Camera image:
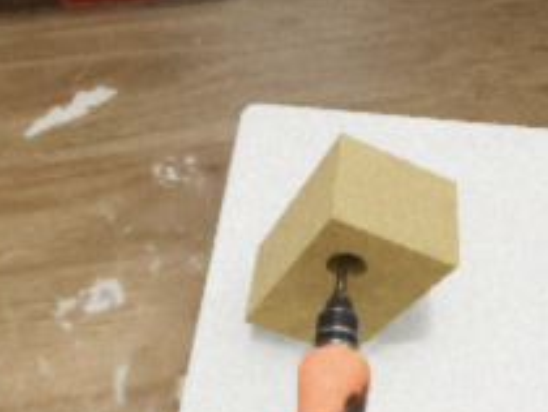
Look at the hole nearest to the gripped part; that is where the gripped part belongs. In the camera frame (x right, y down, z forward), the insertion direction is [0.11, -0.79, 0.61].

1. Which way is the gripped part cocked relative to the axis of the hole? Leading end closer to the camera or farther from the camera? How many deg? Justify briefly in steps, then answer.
If it were straight, the gripped part would be seen about 54° from end-on
It's seen about 50° from end-on
Its back end leans 54 - 50 = 4° closer to the camera, so its leading end points farther from the camera
Answer: farther, 4°
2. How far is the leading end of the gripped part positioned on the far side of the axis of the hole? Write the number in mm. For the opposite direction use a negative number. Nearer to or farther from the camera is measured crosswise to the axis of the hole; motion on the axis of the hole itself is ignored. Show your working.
Leading end at (342, 266), hole at (346, 265)
Gap along the axis ≈ 3.4 mm
Pushed straight in, it lands at (343, 256)
Its miss has a component of 9.0 px closer to the camera
Scale that way ≈ 2.09 px/mm
Offset = 9.0 / 2.09 = 4.3 mm
Answer: -4.3
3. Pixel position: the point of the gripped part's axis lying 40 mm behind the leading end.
(332, 396)
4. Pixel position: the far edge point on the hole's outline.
(345, 277)
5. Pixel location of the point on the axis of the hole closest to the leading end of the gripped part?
(345, 275)
